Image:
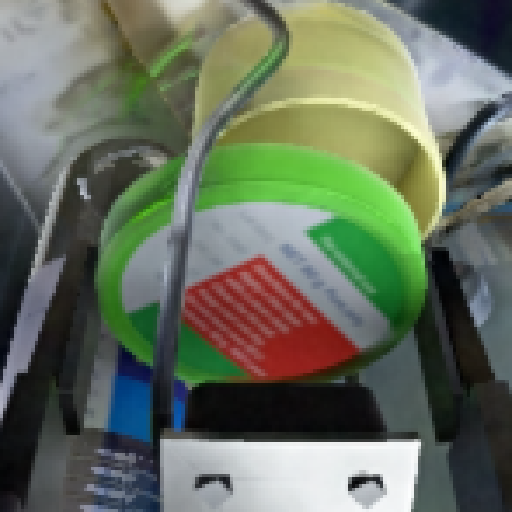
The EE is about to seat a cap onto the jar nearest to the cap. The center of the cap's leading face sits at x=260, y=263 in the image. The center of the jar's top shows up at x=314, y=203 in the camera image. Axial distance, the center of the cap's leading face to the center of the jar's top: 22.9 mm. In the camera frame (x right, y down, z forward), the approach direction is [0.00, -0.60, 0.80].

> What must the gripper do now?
Shift the cap 12.9 mm right and 4.1 mm farther from the camera. Then guide it straight on.
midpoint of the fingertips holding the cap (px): x=260, y=274
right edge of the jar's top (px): x=445, y=199
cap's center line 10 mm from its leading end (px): x=260, y=298
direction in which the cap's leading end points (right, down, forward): [-0.01, -0.60, 0.80]
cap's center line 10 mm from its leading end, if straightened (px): x=260, y=298
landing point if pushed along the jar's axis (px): x=261, y=192
